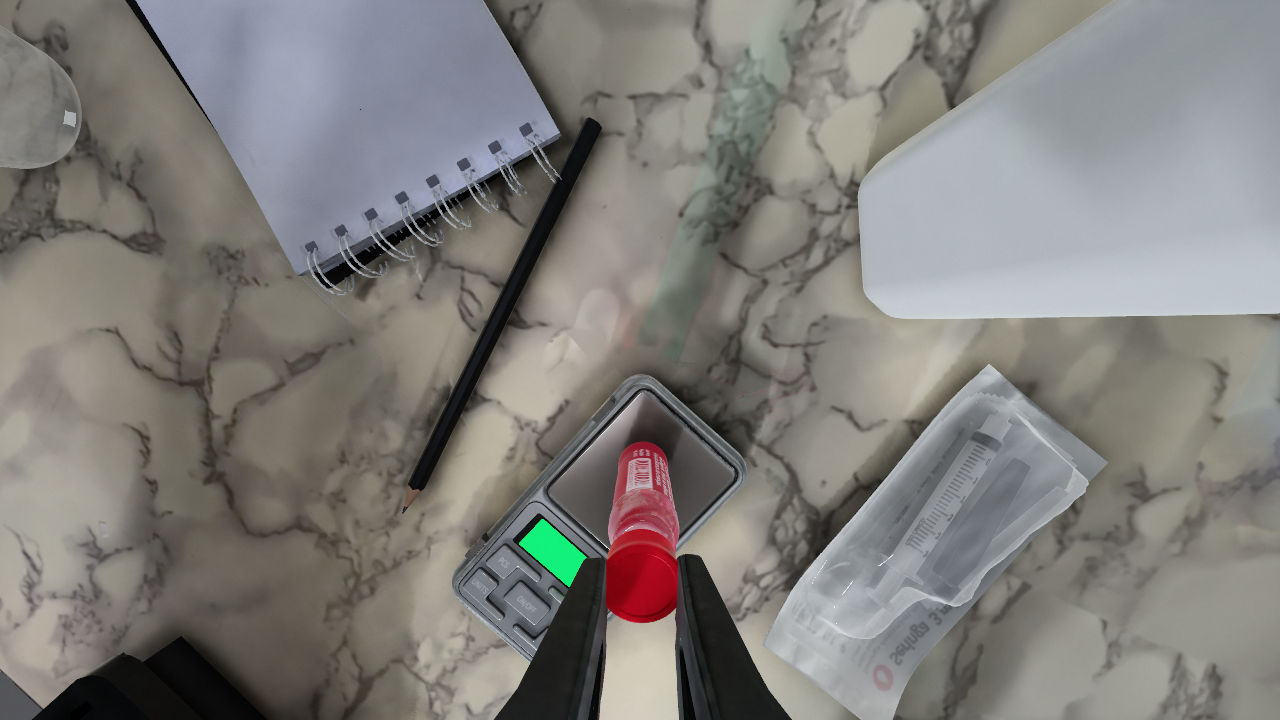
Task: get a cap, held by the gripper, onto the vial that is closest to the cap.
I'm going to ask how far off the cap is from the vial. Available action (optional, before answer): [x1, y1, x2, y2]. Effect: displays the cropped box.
[570, 490, 690, 610]
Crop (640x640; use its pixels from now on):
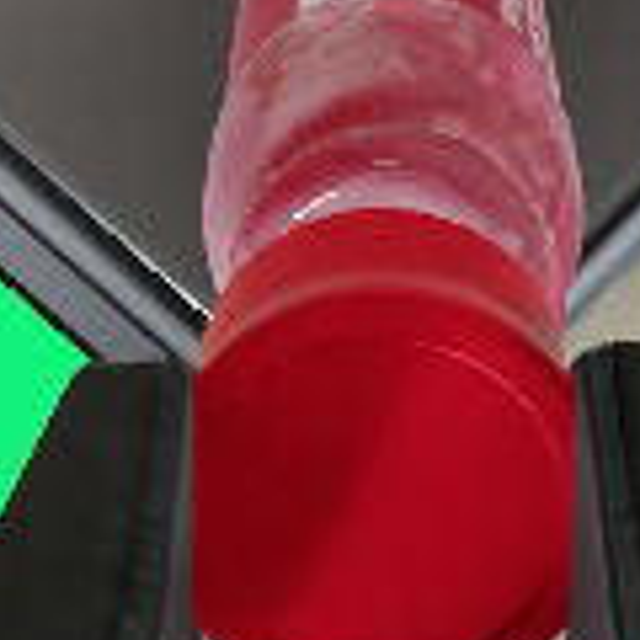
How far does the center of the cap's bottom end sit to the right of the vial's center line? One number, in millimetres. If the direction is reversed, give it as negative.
-0.5
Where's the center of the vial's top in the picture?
(394, 320)
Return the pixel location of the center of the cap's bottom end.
(382, 374)
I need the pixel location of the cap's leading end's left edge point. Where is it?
(197, 374)
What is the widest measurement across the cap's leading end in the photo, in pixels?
368 px
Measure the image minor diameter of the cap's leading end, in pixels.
337 px
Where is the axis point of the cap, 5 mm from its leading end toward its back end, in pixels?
(382, 447)
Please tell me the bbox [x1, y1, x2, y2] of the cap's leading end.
[198, 203, 565, 541]
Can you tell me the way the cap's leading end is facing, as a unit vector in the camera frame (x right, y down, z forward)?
[0.00, -0.15, 0.99]
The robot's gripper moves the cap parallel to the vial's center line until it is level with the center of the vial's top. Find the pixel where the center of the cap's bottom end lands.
(382, 326)
